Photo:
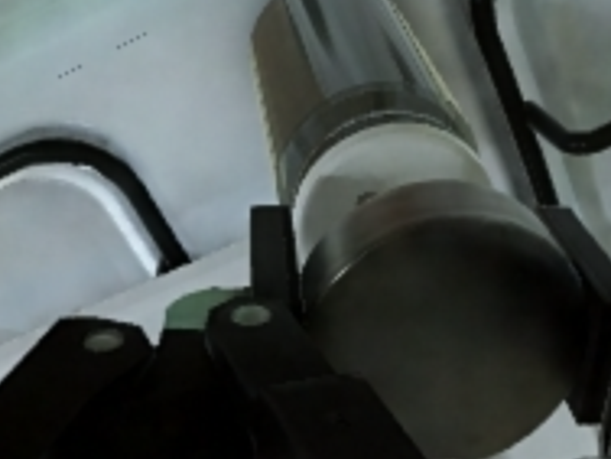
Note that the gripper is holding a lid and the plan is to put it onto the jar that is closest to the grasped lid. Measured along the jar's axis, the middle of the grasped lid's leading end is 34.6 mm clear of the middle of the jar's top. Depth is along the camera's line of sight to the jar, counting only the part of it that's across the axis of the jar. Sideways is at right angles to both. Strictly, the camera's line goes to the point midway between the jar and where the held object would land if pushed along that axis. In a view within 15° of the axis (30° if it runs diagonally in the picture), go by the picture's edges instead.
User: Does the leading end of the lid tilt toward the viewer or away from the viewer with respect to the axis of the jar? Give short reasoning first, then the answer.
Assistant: If it were straight, the lid would be seen about 39° from end-on
It's seen about 32° from end-on
Its tail end leans 39 - 32 = 7° toward the viewer, so its leading end points away from the viewer
Answer: away
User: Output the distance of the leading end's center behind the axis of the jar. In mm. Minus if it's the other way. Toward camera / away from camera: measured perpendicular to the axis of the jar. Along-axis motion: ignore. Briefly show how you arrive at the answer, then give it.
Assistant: Leading end at (430, 307), jar at (398, 228)
Gap along the axis ≈ 34.6 mm
Pushed straight on, it lands at (388, 195)
Its miss has a component of 34.2 px toward the viewer
Scale that way ≈ 4.47 px/mm
Offset = 34.2 / 4.47 = 7.7 mm
Answer: -7.7
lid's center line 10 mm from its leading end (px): (443, 340)
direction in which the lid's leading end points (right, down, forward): [-0.01, -0.38, 0.92]
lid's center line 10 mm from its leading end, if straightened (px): (445, 347)
